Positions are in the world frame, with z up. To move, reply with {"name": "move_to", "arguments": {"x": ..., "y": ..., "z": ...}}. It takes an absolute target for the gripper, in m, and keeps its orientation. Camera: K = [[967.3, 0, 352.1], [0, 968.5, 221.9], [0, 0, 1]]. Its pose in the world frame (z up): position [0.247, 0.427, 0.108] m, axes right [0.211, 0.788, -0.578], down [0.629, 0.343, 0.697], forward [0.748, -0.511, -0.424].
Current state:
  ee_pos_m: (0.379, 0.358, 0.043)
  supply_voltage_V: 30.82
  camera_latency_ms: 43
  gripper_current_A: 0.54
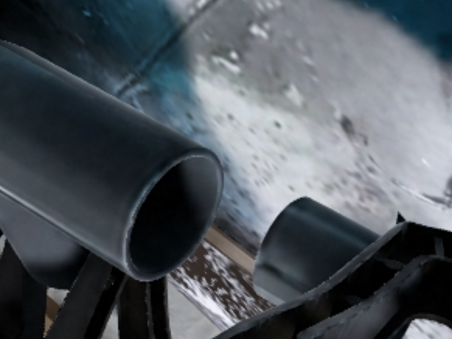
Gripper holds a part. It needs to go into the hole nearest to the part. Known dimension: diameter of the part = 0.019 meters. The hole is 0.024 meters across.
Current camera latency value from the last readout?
43 ms
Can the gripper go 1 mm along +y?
{"name": "move_to", "arguments": {"x": 0.379, "y": 0.359, "z": 0.043}}
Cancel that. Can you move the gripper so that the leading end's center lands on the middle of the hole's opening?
{"name": "move_to", "arguments": {"x": 0.381, "y": 0.334, "z": 0.046}}
